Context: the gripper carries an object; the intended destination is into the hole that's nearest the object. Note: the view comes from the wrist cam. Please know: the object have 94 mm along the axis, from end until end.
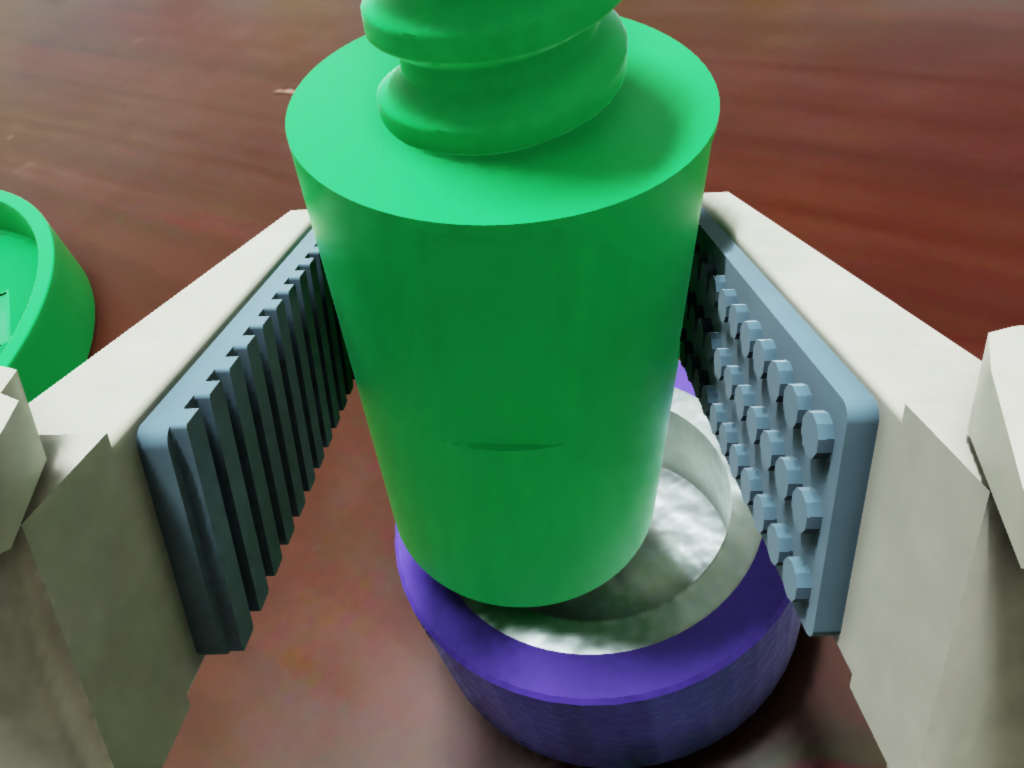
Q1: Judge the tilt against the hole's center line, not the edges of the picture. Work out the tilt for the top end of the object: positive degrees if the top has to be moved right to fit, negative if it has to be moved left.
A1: -8°

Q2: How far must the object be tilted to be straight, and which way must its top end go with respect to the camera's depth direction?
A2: 3 degrees, top end away from the camera

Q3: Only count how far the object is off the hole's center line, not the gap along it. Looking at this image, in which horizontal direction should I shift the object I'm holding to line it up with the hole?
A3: To the right.
